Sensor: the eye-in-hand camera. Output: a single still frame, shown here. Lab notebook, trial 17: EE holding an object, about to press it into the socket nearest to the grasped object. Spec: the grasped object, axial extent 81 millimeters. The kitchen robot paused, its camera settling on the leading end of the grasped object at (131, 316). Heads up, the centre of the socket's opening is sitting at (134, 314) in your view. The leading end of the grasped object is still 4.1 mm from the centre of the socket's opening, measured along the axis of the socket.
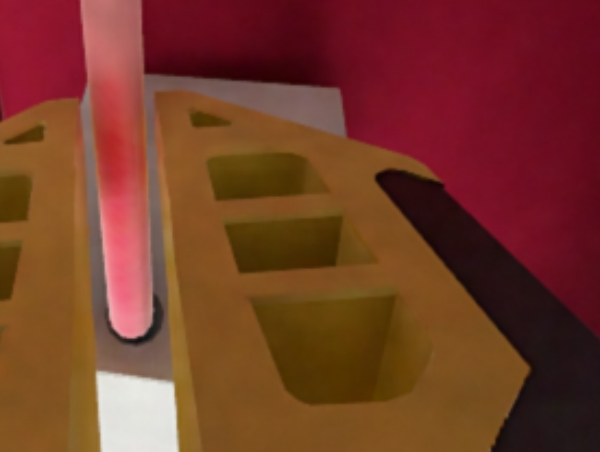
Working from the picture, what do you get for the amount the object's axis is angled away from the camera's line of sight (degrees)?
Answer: 32

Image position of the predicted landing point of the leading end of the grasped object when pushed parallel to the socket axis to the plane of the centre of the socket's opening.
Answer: (132, 331)

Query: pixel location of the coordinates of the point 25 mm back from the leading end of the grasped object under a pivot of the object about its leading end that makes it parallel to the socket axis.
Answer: (123, 211)

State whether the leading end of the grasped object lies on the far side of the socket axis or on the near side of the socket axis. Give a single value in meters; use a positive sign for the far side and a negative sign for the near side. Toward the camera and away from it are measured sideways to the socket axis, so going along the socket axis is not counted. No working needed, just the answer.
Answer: -0.0029

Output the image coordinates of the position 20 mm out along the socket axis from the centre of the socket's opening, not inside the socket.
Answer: (128, 235)

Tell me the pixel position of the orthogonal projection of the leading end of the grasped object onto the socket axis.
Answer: (133, 299)
